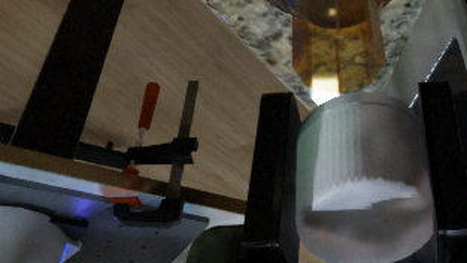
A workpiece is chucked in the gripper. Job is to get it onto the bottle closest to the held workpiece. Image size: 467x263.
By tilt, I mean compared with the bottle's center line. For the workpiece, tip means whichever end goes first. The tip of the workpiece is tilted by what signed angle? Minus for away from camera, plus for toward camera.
-8.3°
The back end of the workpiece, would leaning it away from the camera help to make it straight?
Yes
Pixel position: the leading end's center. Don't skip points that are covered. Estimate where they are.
(359, 138)
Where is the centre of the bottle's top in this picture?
(339, 64)
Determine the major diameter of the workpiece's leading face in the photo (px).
125
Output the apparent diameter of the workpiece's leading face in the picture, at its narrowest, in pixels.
86
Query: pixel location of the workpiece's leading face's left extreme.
(296, 145)
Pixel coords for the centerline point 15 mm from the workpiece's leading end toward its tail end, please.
(365, 189)
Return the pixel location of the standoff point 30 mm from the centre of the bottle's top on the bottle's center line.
(348, 161)
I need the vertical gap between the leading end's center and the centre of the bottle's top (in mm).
24.6
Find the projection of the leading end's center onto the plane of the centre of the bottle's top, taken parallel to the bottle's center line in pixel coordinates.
(351, 61)
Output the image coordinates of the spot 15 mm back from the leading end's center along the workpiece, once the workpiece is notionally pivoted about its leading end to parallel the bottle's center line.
(366, 195)
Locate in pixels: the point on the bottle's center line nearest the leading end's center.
(346, 141)
